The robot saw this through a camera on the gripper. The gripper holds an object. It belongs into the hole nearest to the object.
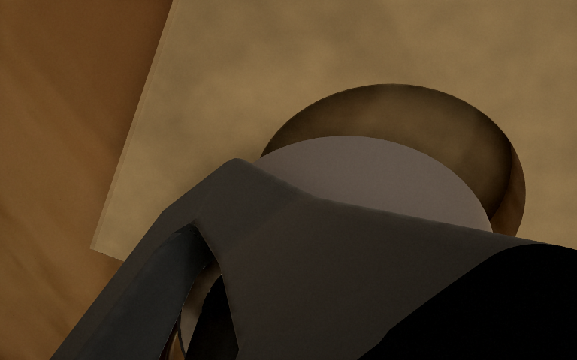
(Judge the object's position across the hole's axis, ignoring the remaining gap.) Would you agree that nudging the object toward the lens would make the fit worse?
No

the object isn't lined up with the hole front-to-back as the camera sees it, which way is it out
back, away from the camera

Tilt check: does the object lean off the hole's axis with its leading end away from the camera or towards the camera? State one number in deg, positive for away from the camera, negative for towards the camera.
1

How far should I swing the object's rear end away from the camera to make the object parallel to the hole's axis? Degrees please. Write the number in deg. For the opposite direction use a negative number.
1

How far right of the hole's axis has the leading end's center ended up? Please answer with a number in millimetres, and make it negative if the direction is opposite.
-6.3
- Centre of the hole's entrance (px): (384, 208)
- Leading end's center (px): (346, 261)
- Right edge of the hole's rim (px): (524, 206)
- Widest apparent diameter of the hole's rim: 274 px
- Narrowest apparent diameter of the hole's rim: 222 px
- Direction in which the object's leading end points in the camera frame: [0.10, -0.52, 0.85]
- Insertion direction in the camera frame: [0.09, -0.54, 0.84]
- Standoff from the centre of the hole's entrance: 11.1 mm
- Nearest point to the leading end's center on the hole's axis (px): (387, 250)
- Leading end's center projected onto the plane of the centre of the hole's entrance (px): (347, 219)
